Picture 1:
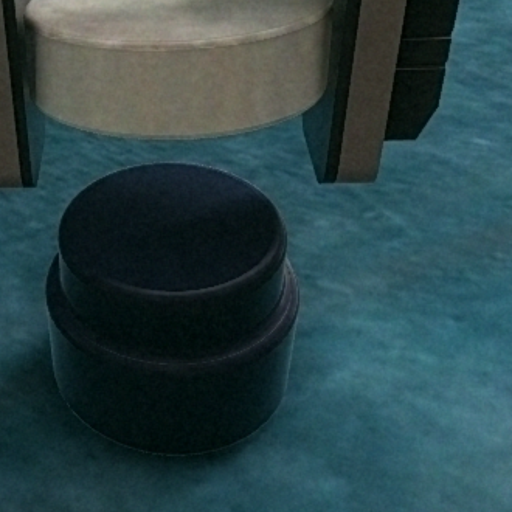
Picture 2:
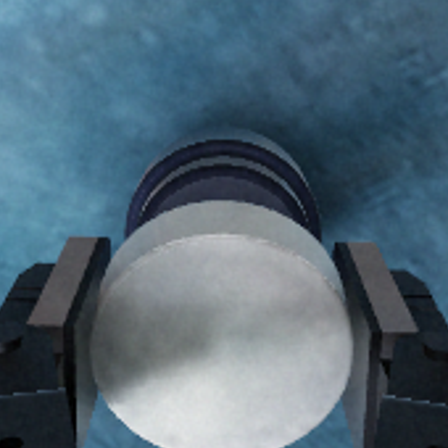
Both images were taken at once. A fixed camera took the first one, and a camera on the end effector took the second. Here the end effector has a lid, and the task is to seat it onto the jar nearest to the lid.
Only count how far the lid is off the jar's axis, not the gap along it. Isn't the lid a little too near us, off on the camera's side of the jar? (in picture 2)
No
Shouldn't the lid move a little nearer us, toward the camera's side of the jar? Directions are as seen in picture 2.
Yes
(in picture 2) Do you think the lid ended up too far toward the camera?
No
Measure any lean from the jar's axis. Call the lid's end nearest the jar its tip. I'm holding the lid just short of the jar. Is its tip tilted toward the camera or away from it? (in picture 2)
Toward the camera.
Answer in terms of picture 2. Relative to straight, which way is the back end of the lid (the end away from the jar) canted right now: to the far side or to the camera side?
Far side
